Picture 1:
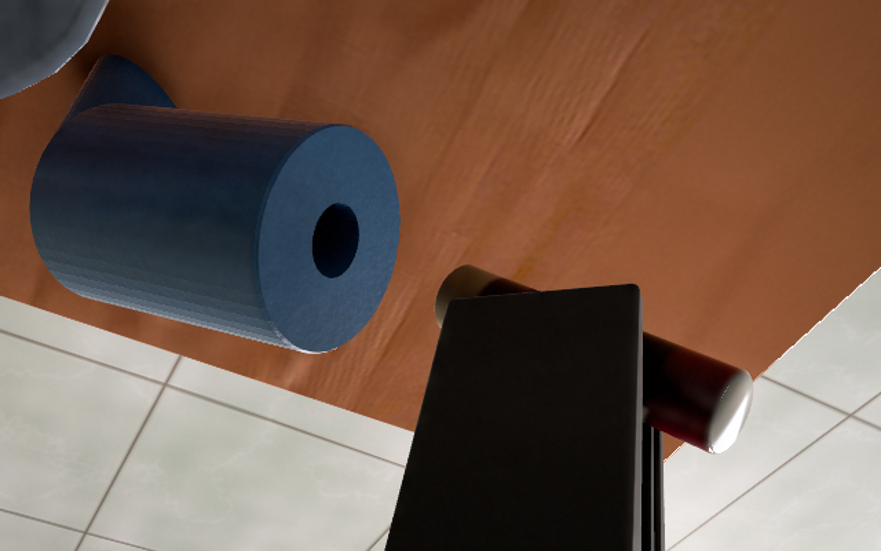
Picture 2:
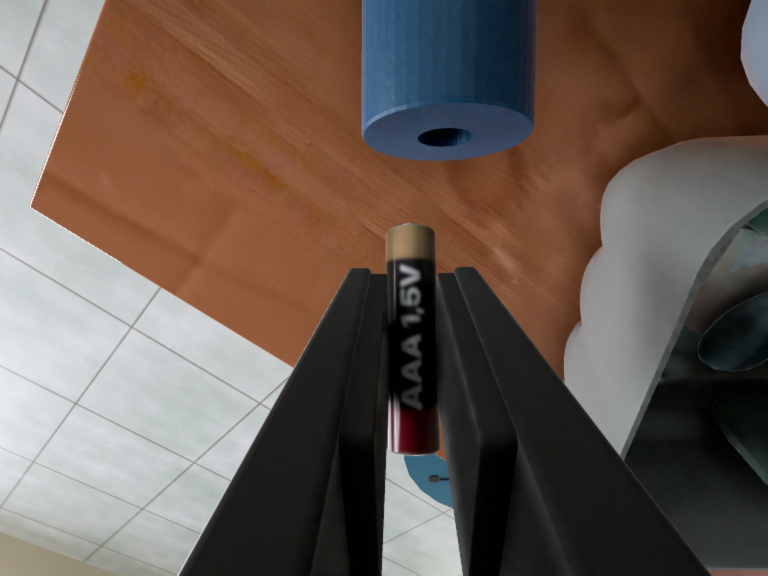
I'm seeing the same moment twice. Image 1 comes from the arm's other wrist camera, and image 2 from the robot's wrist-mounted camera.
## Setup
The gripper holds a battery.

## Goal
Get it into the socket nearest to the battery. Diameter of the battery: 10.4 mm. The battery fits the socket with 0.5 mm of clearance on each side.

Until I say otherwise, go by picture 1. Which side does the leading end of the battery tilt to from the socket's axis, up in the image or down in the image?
up

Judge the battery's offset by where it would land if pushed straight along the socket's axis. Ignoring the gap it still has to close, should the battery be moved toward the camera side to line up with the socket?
Yes

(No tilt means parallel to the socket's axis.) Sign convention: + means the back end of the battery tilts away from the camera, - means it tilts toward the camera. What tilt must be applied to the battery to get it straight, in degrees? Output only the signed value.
+9

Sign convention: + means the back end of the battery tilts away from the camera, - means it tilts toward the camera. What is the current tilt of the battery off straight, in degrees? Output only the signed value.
-9

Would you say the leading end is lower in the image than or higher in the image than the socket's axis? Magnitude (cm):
lower, 0.5 cm

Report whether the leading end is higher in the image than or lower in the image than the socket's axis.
lower
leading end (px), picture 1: (450, 295)
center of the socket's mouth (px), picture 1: (336, 240)
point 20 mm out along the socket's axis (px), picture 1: (450, 260)
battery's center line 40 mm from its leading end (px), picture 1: (698, 399)
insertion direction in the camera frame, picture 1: [-0.85, -0.15, 0.50]
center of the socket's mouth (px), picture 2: (445, 138)
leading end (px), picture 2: (410, 225)
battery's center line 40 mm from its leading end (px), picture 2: (412, 424)
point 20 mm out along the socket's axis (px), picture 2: (443, 234)
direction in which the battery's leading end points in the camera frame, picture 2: [0.00, -0.99, 0.17]
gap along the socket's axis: 1.8 cm
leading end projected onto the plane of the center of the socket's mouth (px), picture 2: (411, 137)
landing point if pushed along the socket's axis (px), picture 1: (350, 275)

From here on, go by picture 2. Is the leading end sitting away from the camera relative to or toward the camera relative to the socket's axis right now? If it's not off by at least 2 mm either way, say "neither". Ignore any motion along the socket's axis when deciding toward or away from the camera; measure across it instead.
neither

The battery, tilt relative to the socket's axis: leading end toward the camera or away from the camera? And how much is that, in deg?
away, 13 degrees

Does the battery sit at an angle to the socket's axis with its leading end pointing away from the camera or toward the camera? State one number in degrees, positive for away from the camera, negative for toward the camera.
13
